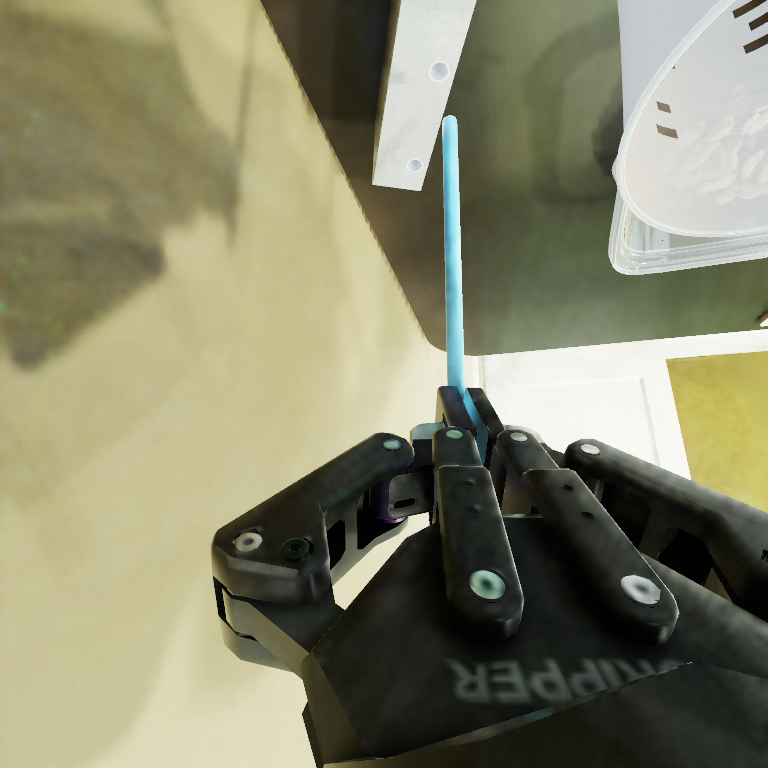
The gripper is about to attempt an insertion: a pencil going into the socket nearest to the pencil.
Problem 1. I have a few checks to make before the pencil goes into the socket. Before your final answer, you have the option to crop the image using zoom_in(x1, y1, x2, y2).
zoom_in(350, 50, 480, 180)
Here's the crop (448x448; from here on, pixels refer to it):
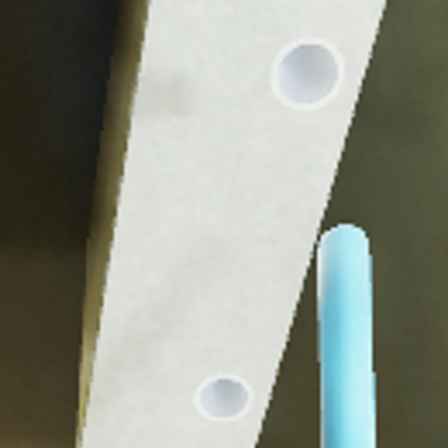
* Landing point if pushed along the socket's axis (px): [339, 103]
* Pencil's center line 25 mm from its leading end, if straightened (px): [347, 380]
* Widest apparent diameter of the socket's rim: 64 px
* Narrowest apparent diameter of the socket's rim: 58 px
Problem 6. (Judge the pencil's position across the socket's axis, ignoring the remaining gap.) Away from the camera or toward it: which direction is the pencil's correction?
Toward the camera.
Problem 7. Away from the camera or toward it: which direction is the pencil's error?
Away from the camera.
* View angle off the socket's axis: 34.4 degrees
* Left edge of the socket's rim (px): [277, 78]
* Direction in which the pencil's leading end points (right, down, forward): [0.02, -0.97, 0.25]
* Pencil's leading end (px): [343, 242]
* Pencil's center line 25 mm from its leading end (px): [346, 395]
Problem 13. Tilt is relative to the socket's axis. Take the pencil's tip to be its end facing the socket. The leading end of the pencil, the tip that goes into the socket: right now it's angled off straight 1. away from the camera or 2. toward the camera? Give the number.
2
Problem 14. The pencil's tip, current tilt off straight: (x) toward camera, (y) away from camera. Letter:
x
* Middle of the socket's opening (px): [307, 74]
